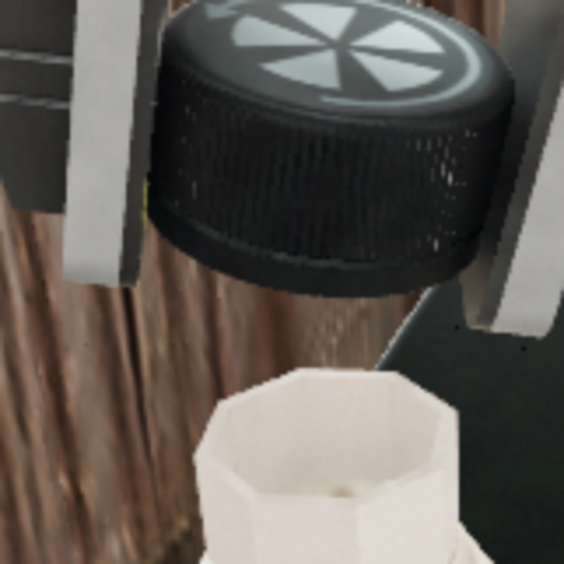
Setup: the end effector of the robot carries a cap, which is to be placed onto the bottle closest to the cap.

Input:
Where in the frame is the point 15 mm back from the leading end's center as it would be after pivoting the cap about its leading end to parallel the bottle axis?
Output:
(298, 54)

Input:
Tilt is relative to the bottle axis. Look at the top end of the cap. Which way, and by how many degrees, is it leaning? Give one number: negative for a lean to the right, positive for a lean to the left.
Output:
-13°

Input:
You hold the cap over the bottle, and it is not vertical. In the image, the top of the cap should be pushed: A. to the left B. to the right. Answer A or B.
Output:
A

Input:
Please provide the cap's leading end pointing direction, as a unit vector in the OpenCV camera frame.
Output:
[-0.10, 0.79, 0.60]

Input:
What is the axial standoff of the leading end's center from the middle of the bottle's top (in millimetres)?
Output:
21 mm

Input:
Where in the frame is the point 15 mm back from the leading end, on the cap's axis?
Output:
(336, 57)

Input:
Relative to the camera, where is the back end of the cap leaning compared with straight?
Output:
Toward the camera

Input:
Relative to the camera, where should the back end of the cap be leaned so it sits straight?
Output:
Away from the camera

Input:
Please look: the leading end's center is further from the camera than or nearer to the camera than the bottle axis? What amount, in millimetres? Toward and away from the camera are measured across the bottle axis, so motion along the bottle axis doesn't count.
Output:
Further, 5 mm

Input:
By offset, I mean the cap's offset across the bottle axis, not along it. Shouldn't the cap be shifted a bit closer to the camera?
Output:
Yes

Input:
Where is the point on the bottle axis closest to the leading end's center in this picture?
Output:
(309, 236)

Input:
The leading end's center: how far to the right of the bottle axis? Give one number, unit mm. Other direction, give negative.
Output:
0

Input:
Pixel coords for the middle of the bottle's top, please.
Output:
(326, 432)

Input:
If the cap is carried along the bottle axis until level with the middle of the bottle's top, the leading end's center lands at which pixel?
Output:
(328, 404)
